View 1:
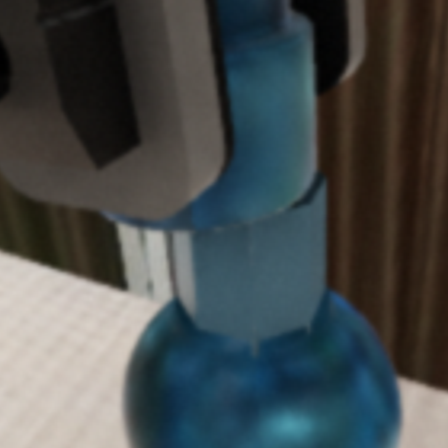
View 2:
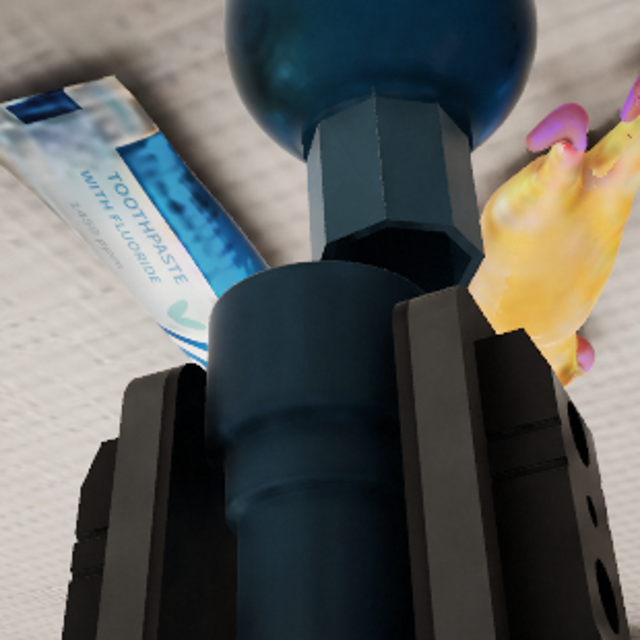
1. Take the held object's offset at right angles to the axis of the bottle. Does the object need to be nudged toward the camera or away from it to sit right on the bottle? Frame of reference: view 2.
Toward it
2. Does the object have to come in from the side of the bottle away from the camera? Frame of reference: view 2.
Yes
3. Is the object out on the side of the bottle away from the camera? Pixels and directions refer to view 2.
Yes
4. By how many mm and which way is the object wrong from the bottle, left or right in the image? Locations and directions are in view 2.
9 mm left
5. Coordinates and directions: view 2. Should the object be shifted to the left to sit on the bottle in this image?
No
